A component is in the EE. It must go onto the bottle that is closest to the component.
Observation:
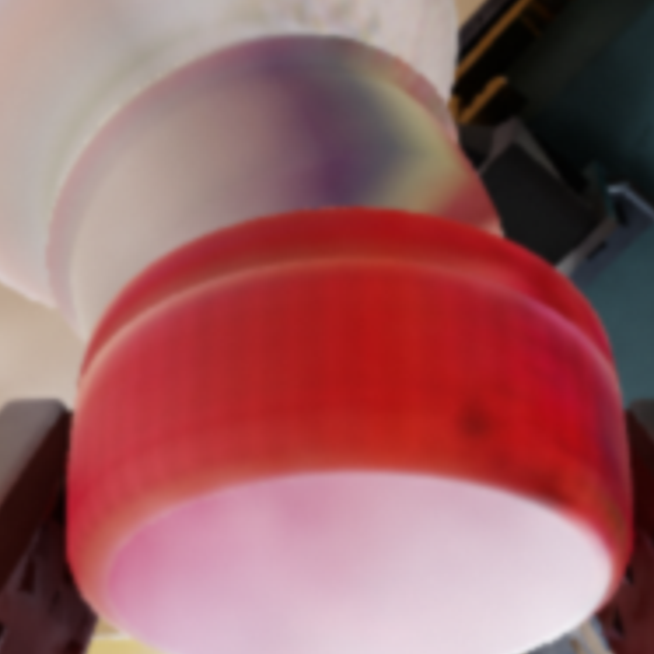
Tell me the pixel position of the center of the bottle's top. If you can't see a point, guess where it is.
[313, 323]
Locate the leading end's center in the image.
[347, 399]
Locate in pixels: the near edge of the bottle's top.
[239, 180]
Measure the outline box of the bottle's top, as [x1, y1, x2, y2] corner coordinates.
[100, 147, 505, 457]
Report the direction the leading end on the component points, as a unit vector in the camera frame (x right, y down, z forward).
[-0.05, -0.87, 0.50]
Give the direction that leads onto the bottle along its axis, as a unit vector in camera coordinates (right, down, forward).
[-0.42, -0.80, 0.42]
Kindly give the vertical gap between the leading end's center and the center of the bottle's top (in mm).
8.4 mm
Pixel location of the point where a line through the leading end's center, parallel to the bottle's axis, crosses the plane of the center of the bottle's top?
[308, 323]
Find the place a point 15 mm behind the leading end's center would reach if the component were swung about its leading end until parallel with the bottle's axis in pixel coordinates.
[430, 559]
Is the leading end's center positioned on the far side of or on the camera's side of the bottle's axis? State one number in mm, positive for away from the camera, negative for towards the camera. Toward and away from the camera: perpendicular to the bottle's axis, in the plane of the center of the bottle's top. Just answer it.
-0.2
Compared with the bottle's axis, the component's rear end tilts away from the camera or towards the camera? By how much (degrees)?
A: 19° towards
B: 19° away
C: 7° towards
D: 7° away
C
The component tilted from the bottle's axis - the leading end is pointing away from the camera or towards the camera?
away
